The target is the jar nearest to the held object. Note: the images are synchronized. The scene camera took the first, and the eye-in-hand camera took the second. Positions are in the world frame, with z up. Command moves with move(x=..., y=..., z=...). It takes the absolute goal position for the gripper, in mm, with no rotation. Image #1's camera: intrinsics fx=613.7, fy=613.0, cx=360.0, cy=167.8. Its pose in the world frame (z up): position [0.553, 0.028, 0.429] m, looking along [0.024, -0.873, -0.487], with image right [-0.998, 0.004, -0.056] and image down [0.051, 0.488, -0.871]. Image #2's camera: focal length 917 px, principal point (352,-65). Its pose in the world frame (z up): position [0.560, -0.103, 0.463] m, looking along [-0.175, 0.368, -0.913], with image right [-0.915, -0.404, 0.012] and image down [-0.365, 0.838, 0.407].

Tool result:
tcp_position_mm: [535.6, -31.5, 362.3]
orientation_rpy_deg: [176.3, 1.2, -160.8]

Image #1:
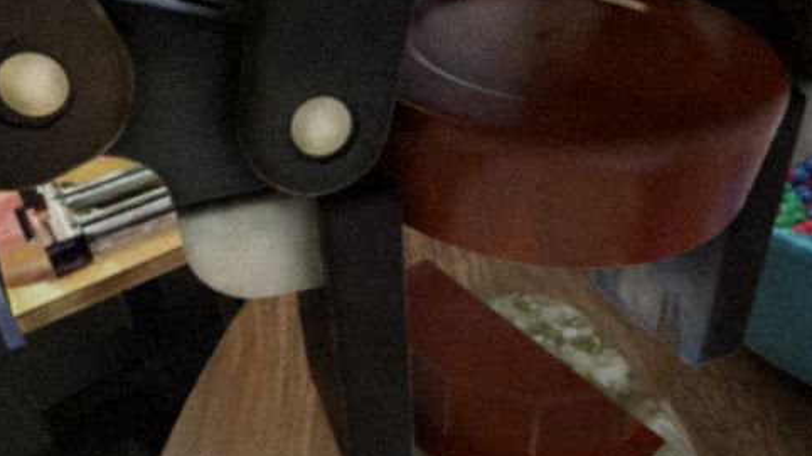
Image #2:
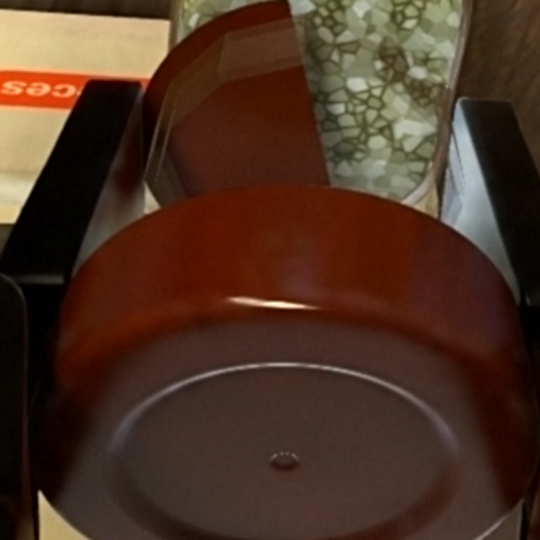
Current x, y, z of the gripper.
[535.6, -31.5, 362.3]

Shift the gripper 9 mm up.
move(x=535.6, y=-31.5, z=371.3)

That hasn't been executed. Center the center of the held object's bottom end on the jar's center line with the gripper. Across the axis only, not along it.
move(x=535.1, y=-31.4, z=362.3)
